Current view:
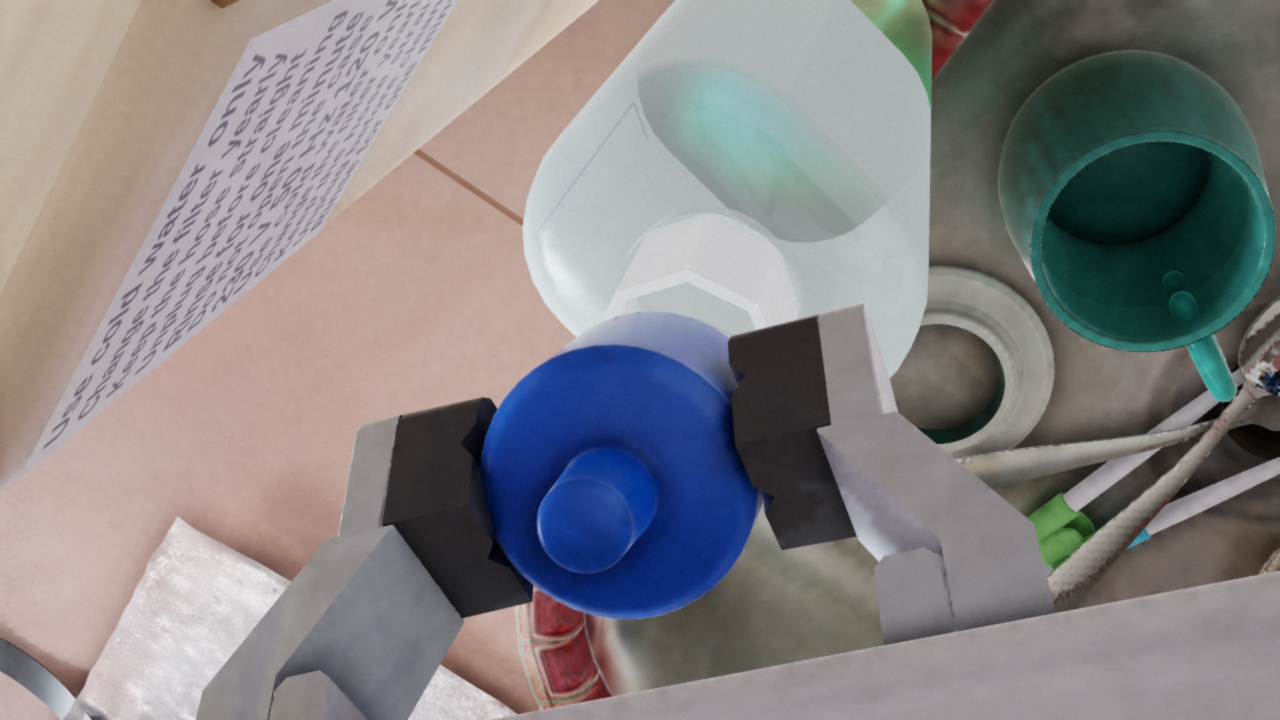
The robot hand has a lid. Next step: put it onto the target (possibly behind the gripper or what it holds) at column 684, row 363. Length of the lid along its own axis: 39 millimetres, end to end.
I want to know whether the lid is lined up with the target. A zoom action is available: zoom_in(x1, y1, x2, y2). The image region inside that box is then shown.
zoom_in(300, 50, 970, 720)
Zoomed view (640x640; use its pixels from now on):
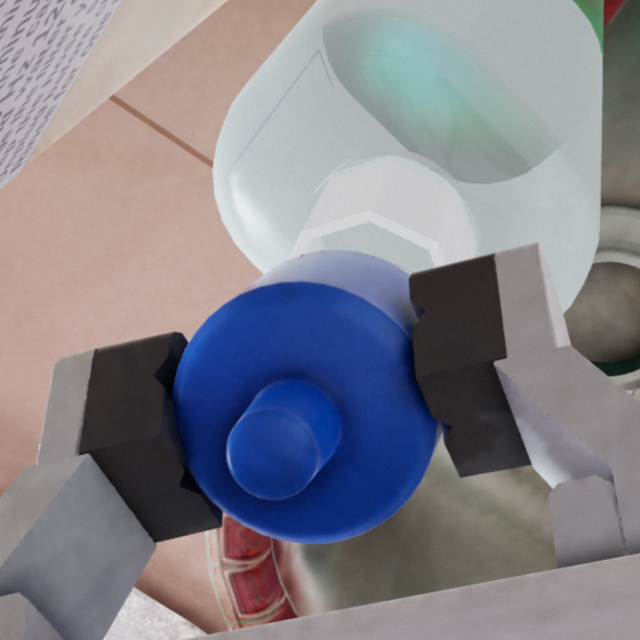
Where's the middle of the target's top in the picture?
[367, 299]
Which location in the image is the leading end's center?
[340, 364]
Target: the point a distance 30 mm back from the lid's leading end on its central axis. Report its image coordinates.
[287, 433]
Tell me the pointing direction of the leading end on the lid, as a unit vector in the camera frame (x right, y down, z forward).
[0.19, -0.19, 0.96]
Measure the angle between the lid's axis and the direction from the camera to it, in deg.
17°
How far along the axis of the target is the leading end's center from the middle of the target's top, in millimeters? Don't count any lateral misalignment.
6.6 mm
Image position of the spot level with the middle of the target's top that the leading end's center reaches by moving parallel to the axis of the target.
[349, 341]
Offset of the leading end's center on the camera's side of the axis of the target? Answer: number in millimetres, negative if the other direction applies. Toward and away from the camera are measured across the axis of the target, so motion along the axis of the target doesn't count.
-6.4
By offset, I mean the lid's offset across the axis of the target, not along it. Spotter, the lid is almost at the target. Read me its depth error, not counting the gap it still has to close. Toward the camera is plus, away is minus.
-6.4 mm
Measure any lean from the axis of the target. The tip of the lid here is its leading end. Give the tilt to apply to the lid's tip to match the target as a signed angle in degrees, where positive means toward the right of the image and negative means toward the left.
-5°
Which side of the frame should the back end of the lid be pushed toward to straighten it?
Right
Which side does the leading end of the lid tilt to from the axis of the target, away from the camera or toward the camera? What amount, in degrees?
away, 12°
